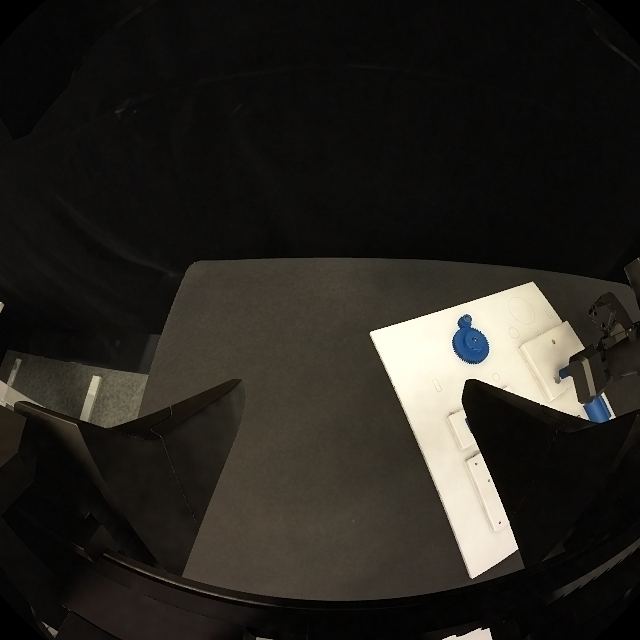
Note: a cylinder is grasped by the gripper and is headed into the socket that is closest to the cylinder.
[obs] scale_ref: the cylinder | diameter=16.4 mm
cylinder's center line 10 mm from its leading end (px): (565, 372)
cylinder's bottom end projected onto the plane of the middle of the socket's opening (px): (559, 375)
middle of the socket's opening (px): (557, 379)
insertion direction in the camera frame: [0.02, 0.56, 0.83]
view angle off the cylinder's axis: 51°
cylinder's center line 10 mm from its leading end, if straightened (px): (565, 371)
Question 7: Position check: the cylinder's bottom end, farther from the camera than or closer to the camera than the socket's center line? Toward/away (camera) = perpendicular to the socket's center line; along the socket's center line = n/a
farther
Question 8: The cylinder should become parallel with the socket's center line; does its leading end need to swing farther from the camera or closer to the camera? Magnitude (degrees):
Unclear from this view: somewhere between 6° closer and 26° farther. A closer look or another angle would help.
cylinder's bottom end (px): (561, 374)
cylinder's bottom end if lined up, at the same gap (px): (558, 377)
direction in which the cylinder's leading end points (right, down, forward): [-0.04, 0.47, 0.88]
